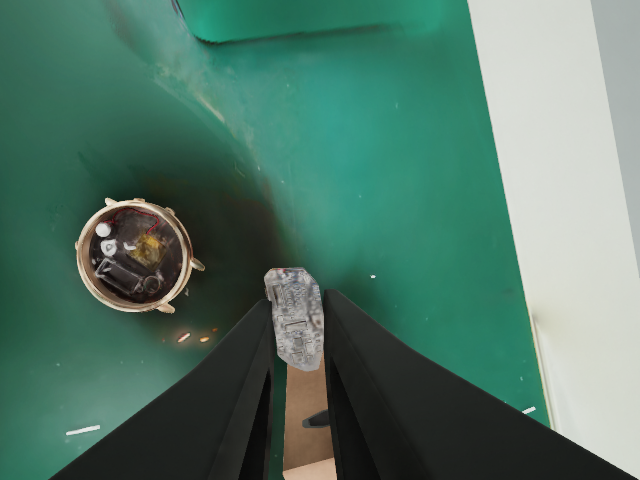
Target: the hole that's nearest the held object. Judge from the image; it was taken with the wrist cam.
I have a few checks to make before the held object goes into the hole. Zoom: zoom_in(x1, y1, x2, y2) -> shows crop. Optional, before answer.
zoom_in(170, 220, 390, 440)
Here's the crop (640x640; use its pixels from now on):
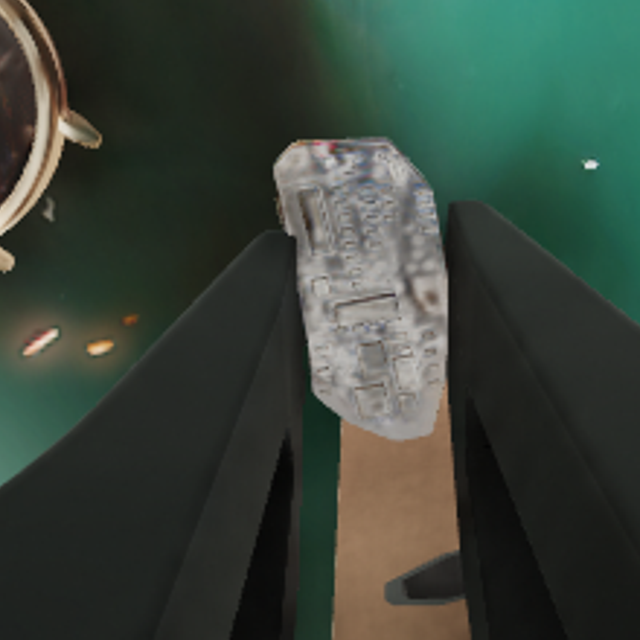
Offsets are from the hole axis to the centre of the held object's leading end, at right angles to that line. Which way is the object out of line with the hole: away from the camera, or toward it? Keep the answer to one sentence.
It is out of line away from the camera.
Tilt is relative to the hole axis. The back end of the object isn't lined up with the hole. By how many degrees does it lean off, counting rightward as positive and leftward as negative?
+6°
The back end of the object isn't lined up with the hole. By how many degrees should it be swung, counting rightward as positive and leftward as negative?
-6°
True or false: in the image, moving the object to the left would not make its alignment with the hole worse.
False
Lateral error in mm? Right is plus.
-2.3 mm
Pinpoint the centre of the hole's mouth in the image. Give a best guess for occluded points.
[483, 567]
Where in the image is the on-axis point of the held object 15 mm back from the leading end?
[372, 287]
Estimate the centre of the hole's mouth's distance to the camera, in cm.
9.0 cm
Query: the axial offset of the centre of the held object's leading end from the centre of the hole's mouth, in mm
12.7
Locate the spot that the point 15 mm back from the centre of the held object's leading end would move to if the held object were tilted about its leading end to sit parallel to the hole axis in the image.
[352, 292]
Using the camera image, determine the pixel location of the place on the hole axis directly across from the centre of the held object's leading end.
[443, 455]
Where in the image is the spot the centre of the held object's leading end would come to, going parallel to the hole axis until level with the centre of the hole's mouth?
[446, 545]
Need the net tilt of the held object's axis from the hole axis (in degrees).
6
